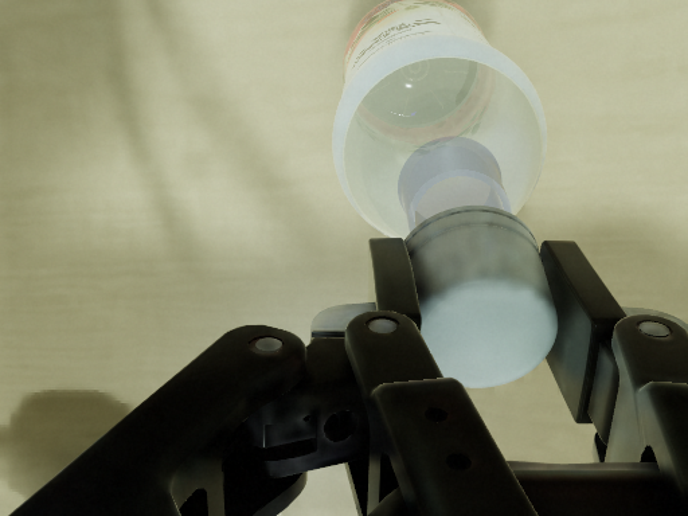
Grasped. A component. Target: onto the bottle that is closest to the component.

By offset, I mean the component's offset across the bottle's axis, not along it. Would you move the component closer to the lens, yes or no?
Yes
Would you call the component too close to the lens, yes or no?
No
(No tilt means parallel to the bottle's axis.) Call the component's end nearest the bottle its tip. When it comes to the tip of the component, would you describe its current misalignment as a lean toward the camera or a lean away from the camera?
Toward
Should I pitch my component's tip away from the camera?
Yes.
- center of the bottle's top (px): (460, 218)
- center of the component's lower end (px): (465, 263)
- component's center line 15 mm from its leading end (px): (475, 307)
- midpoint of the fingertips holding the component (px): (467, 280)
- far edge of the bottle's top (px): (472, 264)
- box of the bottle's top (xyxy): [409, 169, 512, 265]
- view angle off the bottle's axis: 23°
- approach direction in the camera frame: [0.03, -0.41, 0.91]
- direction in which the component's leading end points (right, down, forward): [-0.01, -0.59, 0.81]
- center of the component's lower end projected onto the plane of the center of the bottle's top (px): (457, 231)
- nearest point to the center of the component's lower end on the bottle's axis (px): (469, 250)
